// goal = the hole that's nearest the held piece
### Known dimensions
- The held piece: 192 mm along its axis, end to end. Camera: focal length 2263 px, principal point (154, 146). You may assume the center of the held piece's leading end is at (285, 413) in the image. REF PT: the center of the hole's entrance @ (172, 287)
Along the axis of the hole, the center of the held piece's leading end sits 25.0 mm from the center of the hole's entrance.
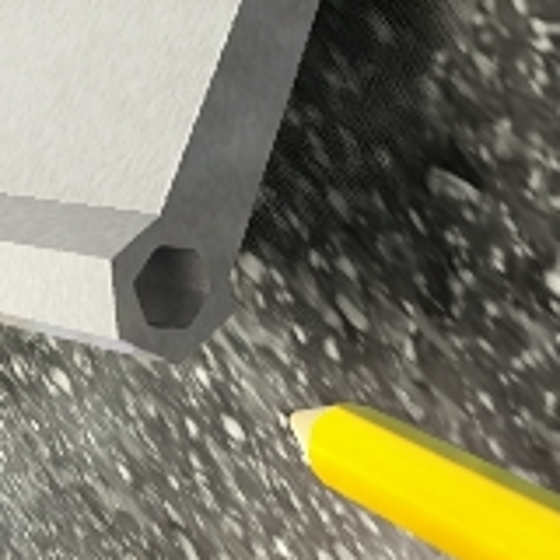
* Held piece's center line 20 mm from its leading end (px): (376, 460)
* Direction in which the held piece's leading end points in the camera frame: [-0.31, -0.08, 0.95]
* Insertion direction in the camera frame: [-0.51, -0.04, 0.86]
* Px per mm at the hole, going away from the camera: 8.6
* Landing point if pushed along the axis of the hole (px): (143, 377)

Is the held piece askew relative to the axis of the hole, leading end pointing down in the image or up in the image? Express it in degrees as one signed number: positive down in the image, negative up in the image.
-5

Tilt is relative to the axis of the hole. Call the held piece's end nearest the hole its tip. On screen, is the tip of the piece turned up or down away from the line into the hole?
up

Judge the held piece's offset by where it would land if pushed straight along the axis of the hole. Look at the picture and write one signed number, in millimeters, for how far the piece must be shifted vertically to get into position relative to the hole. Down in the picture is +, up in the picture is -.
-9 mm

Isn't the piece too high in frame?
No

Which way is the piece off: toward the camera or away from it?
Toward the camera, 1 mm.

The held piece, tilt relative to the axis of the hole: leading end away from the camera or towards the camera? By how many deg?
11° away

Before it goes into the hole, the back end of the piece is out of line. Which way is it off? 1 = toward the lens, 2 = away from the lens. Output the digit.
1
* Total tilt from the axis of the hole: 12°
